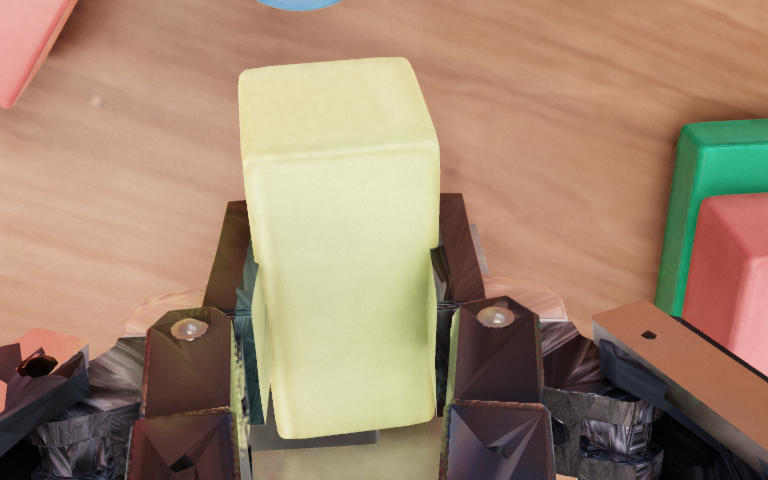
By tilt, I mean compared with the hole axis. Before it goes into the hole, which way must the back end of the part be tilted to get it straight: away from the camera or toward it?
The back end must be tilted 7° away from the camera.
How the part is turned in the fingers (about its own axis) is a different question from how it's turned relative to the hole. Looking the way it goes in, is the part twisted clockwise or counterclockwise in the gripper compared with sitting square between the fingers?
It's twisted counterclockwise in the gripper.
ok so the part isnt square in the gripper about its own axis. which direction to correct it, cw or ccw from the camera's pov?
cw
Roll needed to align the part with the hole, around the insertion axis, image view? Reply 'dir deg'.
cw 5
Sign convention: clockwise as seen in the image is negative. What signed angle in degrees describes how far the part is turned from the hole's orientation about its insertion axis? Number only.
5
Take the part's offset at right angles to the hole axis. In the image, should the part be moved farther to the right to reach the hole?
No
